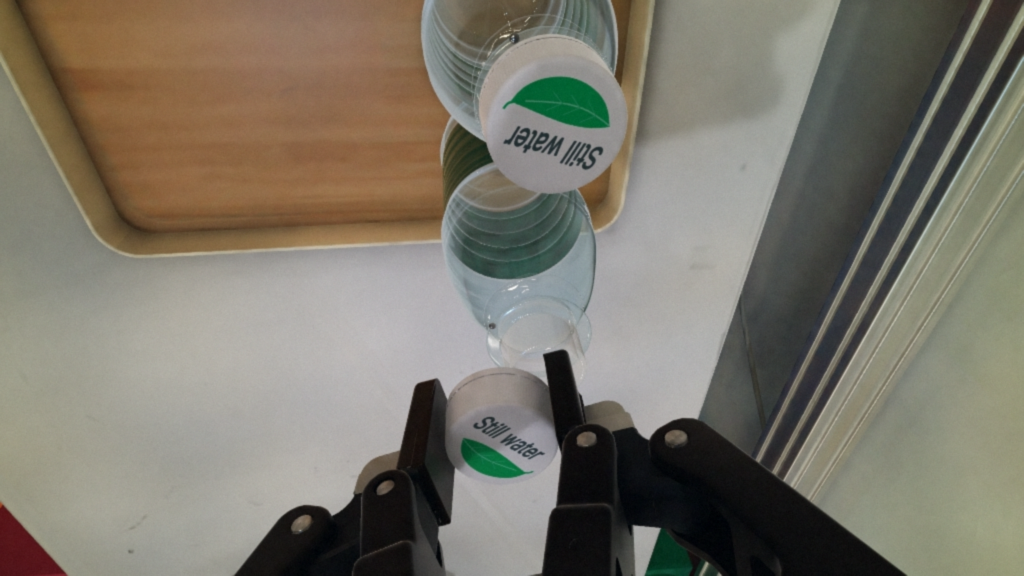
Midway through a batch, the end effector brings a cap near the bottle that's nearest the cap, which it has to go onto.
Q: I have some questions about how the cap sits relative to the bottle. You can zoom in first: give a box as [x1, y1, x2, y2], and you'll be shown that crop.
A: [340, 220, 640, 520]
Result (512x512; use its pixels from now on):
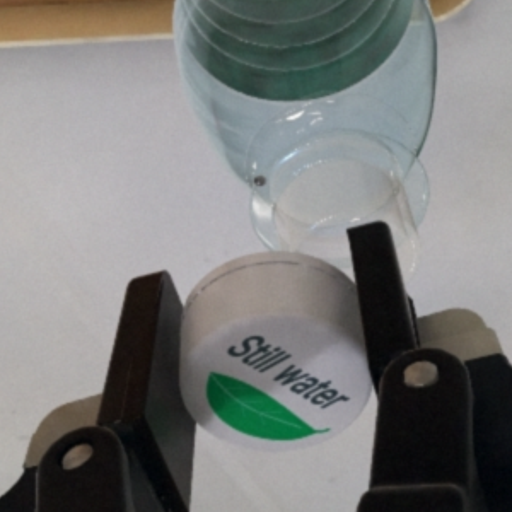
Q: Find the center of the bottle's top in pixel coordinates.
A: [353, 263]
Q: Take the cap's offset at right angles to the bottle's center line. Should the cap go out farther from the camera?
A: No
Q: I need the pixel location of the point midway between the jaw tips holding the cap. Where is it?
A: [268, 287]
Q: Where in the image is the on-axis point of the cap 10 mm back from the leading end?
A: [276, 364]
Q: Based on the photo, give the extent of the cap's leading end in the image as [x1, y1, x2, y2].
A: [181, 250, 367, 389]
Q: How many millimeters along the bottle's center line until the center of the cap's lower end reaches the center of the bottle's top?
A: 7 mm
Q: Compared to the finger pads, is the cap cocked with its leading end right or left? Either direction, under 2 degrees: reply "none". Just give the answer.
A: none
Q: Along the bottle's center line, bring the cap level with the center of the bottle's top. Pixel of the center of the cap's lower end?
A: [271, 295]
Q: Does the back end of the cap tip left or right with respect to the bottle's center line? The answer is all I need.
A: left
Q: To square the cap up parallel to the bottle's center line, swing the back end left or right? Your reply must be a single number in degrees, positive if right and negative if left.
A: 3
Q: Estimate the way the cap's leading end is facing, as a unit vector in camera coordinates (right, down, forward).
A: [-0.04, -0.51, 0.86]
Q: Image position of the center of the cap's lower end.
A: [274, 323]
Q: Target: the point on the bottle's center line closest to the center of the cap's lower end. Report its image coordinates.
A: [358, 291]
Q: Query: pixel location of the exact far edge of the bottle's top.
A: [358, 311]
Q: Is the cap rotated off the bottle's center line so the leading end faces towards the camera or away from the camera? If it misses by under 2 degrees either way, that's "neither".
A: away
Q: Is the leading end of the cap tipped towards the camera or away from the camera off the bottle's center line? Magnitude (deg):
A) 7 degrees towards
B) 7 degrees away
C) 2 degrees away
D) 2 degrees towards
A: B
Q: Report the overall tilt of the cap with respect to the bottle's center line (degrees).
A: 8
